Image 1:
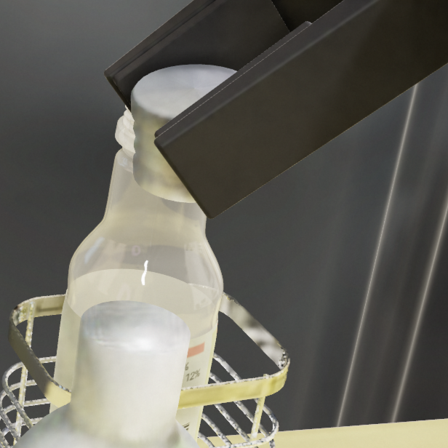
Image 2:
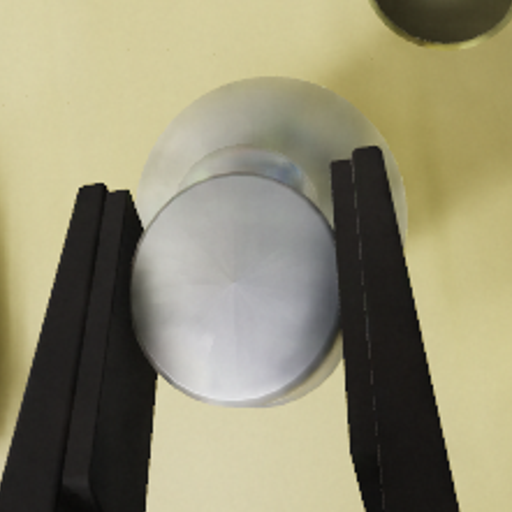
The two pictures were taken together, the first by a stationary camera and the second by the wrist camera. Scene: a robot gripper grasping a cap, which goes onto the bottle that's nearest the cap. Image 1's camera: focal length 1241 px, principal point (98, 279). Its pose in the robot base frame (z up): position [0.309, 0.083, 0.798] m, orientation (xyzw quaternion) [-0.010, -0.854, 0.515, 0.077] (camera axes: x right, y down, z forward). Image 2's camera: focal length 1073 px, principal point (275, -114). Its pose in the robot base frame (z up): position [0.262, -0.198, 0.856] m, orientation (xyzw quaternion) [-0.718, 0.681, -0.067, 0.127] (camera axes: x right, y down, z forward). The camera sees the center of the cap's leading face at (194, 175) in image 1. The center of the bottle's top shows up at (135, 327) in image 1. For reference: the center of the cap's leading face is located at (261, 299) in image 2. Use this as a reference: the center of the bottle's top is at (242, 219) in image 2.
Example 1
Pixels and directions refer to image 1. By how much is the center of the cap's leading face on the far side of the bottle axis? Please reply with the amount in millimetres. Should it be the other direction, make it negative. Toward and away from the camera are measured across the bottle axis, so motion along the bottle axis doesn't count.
9

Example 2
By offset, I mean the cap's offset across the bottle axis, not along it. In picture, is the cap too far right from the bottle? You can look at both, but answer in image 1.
Yes

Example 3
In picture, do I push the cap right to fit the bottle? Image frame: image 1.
No

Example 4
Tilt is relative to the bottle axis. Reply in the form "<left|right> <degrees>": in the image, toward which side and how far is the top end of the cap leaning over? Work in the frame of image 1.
left 8.6

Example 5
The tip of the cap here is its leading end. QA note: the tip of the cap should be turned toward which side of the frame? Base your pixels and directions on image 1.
Left

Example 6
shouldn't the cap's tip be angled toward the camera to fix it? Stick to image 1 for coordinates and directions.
yes

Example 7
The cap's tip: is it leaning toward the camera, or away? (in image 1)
away
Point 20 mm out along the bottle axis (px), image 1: (146, 254)
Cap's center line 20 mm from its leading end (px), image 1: (194, 97)
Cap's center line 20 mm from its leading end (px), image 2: (237, 284)
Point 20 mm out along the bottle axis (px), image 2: (230, 222)
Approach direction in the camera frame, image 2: [0.08, 0.27, 0.96]
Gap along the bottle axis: 38 mm
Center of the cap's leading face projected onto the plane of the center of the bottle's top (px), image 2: (280, 279)
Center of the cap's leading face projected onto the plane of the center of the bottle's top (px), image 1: (170, 314)

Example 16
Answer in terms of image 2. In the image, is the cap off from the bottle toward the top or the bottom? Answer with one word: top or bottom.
bottom

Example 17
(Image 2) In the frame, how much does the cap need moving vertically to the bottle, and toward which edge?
10 mm, toward the top edge
